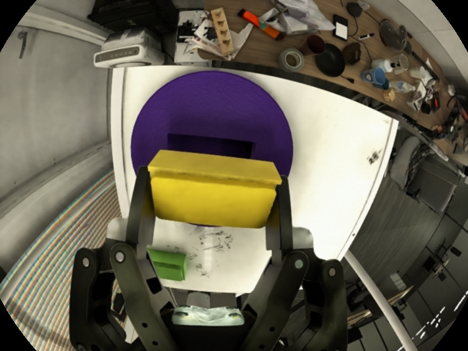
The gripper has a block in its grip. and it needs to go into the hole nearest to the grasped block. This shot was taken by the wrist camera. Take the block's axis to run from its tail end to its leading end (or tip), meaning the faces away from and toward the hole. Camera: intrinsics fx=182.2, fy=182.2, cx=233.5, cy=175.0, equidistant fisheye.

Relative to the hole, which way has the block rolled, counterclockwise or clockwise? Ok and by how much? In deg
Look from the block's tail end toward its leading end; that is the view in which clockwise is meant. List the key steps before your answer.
Across its leading end, its midline runs from [161, 174] to [266, 185]
Matched to the hole, that would run from [161, 174] to [266, 184]
So it's rolled about 1° clockwise
Answer: clockwise, 1 degree

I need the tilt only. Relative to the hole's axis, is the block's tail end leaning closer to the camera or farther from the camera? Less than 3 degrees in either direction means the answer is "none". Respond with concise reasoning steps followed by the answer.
Leading end at [214, 179]
20 mm back along its center line: [212, 201]
If it were straight, that would be at [212, 197]
The difference has a component of 4.6 px farther from the camera
At about 1.74 px/mm, that's 4.6 / 1.74 = 2.6 mm
Its tail end leans asin(2.6 / 20) = 7° that way, so its leading end points closer to the camera
Answer: farther

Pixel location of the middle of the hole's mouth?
[209, 159]

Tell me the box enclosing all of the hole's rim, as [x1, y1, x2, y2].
[167, 133, 256, 184]

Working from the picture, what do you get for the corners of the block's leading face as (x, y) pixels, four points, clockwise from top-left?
[160, 149], [273, 162], [260, 205], [162, 195]

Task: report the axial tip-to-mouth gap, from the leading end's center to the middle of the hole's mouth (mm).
34.9 mm

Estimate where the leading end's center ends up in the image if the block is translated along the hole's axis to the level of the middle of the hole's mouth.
[216, 160]
